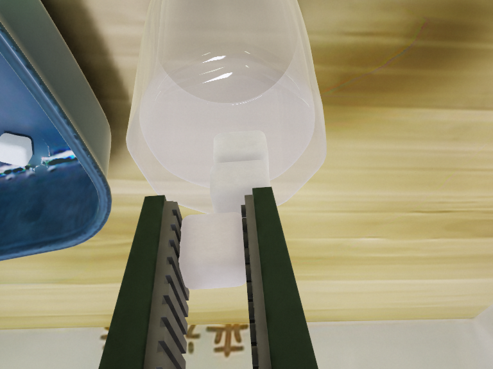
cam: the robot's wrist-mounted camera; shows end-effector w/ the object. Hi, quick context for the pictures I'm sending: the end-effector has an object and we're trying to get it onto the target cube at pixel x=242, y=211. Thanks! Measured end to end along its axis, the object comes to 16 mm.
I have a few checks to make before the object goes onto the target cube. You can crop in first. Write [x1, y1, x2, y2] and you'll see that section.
[110, 130, 300, 320]
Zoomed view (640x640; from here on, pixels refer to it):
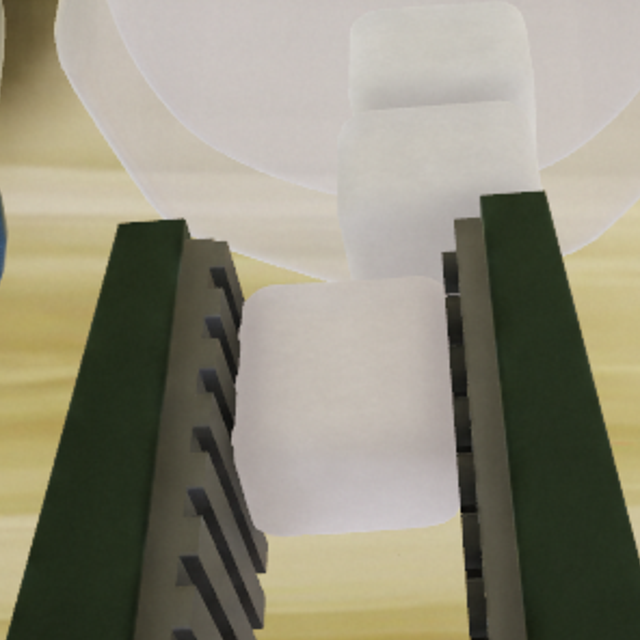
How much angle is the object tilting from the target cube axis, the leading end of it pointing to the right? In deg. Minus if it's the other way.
-1
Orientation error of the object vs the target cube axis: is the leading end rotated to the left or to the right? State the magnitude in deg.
left, 1°
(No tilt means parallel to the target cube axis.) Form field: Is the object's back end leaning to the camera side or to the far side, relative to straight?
The back end leans 3° to the far side.
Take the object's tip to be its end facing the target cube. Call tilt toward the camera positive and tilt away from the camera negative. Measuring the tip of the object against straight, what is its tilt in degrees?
+3°
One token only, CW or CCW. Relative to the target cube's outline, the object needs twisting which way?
CCW
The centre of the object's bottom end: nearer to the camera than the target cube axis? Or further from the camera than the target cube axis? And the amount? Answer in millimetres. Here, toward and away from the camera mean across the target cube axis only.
further, 1.6 mm
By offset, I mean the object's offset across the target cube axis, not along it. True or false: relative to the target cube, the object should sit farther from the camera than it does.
False
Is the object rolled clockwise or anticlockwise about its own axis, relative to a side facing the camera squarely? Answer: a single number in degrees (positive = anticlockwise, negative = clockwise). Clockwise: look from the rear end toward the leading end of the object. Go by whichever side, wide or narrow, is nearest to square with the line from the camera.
4
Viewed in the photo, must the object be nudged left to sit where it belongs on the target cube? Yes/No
No
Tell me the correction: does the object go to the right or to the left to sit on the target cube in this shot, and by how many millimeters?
To the right, 7.6 millimeters
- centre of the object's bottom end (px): (351, 314)
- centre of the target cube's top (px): (446, 274)
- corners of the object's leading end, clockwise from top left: (241, 273), (448, 262), (449, 351), (262, 362)
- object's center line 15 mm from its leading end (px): (352, 488)
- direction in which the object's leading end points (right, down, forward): [-0.07, -0.75, 0.66]
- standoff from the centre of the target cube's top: 2.5 mm
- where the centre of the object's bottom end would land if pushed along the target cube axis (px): (351, 290)
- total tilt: 3°
